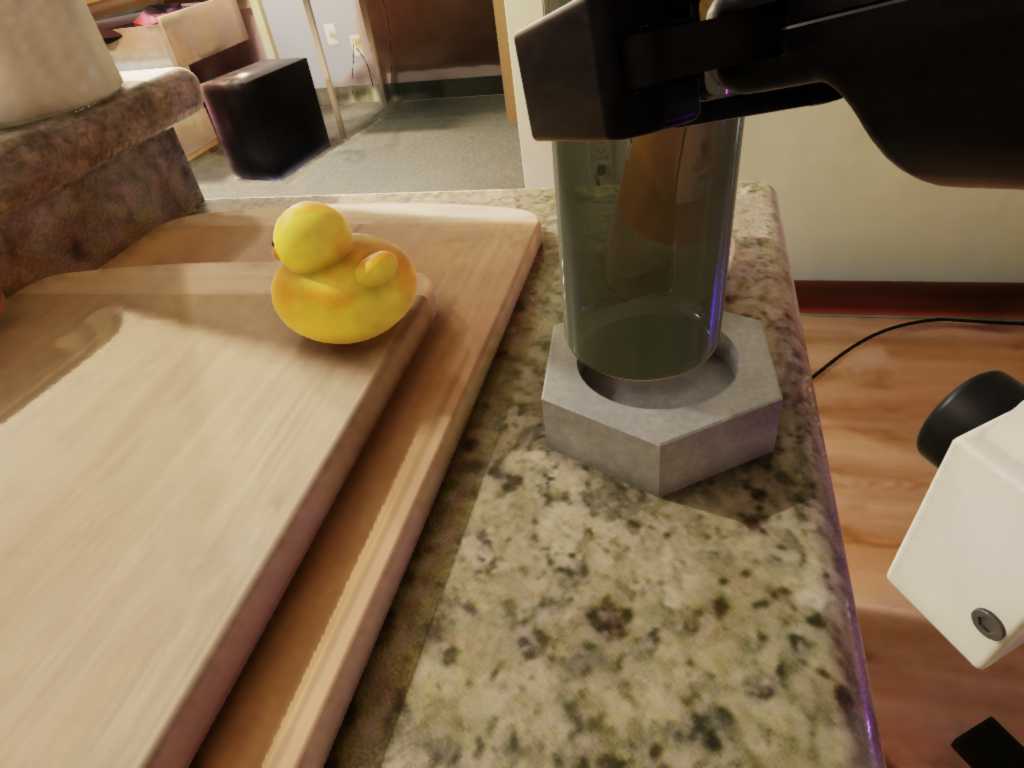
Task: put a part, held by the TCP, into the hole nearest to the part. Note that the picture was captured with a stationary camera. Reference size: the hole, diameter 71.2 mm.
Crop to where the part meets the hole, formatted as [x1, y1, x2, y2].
[410, 130, 850, 570]
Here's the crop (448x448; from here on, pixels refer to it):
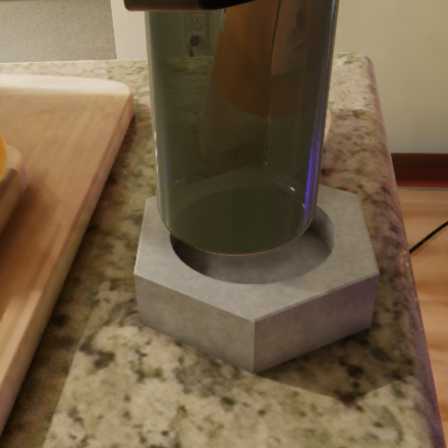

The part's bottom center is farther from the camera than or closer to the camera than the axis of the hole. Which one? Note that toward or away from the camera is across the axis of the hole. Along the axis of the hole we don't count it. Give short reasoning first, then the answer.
Bottom at (234,215), hole at (250,231)
Gap along the axis ≈ 3.7 mm
Pushed straight in, it lands at (234,221)
Its miss has a component of 9.6 px farther from the camera
Scale that way ≈ 1.32 px/mm
Offset = 9.6 / 1.32 = 7.3 mm
So: farther

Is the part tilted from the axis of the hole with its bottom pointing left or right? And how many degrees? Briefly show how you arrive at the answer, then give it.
Bottom at (234,215)
50 mm back along its center line: (236,112)
If it were straight, that would be at (234,113)
The difference has a component of 2.0 px right
At about 2.54 px/mm, that's 2.0 / 2.54 = 0.8 mm
Its top leans asin(0.8 / 50) = 1° that way, so its bottom points left
So: left, 1°

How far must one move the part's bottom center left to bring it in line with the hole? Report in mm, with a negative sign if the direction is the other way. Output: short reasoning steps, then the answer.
Bottom at (234,215), hole at (250,231)
Gap along the axis ≈ 3.7 mm
Pushed straight in, it lands at (234,221)
Its miss has a component of 15.9 px left
Scale that way ≈ 2.29 px/mm
Offset = 15.9 / 2.29 = 6.9 mm
So: -6.9

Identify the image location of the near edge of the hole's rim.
(251,284)

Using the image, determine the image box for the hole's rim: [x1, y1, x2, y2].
[170, 187, 335, 284]
